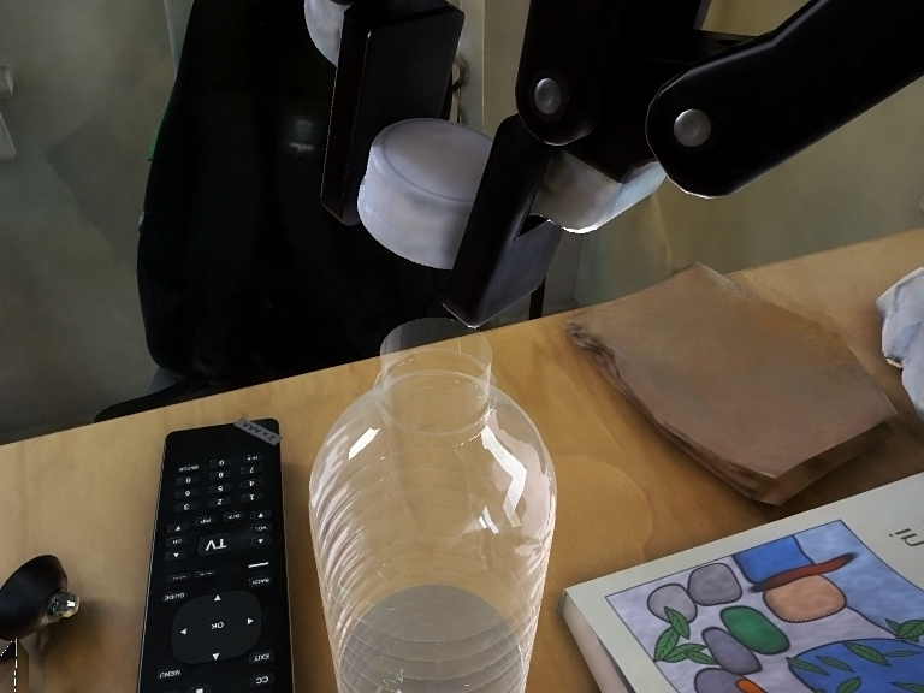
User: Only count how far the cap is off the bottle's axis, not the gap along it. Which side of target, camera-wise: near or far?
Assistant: Near.
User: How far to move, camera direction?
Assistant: 3.4 mm away from the camera.
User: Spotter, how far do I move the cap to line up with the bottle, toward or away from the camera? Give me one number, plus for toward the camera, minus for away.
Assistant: -3.4 mm
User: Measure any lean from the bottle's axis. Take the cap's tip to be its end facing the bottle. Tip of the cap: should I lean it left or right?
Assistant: Right.
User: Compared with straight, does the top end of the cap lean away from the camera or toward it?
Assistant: toward
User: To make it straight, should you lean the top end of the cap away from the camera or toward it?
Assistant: away
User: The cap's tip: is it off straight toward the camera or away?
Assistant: Away, by 6°.
